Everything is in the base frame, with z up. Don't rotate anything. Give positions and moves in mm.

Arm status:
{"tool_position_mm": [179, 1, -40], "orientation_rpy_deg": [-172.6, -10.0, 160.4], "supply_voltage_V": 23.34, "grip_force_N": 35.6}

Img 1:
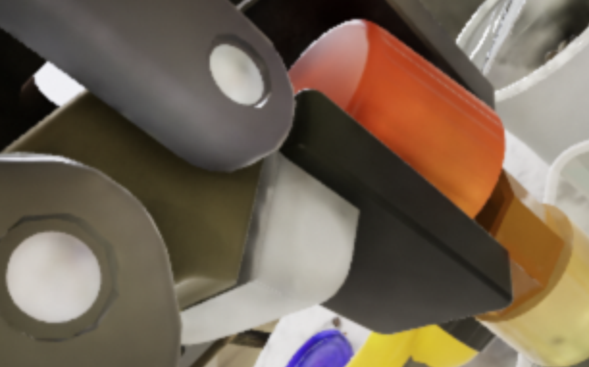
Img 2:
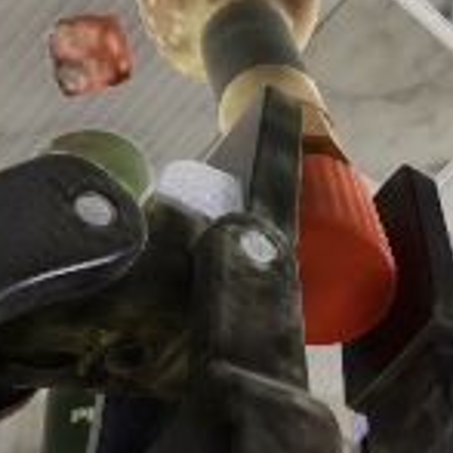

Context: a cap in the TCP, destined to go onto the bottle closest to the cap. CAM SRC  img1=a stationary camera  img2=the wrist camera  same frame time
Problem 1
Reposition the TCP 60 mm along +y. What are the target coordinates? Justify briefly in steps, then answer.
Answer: Now at [179, 1, -40]
Move by [0, 60, 0]
x: 179 + 0 = 179
y: 1 + 60 = 61
z: -40 + 0 = -40
Final answer: [179, 61, -40]

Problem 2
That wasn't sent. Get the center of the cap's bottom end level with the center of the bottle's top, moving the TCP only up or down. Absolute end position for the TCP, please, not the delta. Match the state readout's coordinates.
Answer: [179, 1, -47]
